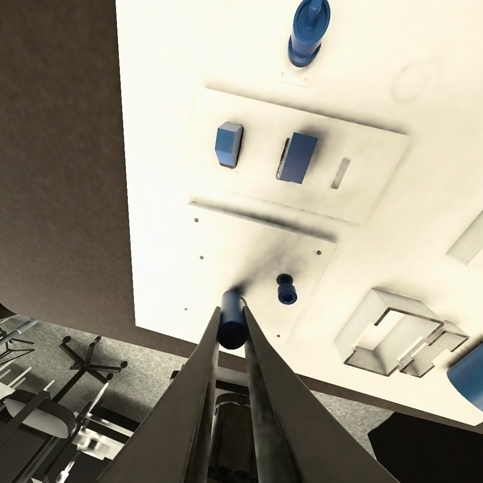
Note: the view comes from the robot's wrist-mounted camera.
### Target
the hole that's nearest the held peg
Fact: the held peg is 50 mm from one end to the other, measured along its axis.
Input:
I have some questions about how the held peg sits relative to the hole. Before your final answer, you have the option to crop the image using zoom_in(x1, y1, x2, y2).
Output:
zoom_in(160, 250, 310, 400)
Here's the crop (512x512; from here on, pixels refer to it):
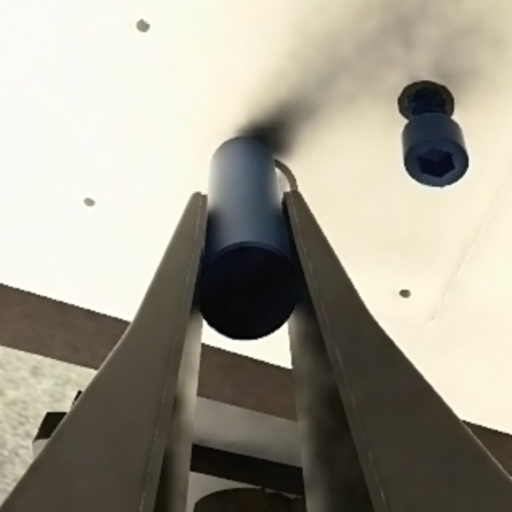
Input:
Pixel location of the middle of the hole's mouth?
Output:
(257, 186)
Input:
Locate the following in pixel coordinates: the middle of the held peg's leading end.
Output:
(242, 167)
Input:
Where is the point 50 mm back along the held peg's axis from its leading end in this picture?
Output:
(247, 292)
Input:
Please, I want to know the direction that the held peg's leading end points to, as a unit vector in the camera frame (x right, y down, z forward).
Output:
[-0.08, -0.04, 1.00]
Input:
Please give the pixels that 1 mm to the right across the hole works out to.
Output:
3.9
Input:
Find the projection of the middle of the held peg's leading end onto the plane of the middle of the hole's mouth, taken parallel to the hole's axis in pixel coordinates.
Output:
(246, 153)
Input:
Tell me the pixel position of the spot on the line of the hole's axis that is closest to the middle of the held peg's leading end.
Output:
(253, 201)
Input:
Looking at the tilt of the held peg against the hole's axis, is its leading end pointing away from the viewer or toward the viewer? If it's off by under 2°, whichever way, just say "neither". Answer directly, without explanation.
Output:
away
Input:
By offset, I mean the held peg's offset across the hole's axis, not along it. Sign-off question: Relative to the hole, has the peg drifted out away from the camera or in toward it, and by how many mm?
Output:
In toward the camera, 9.6 mm
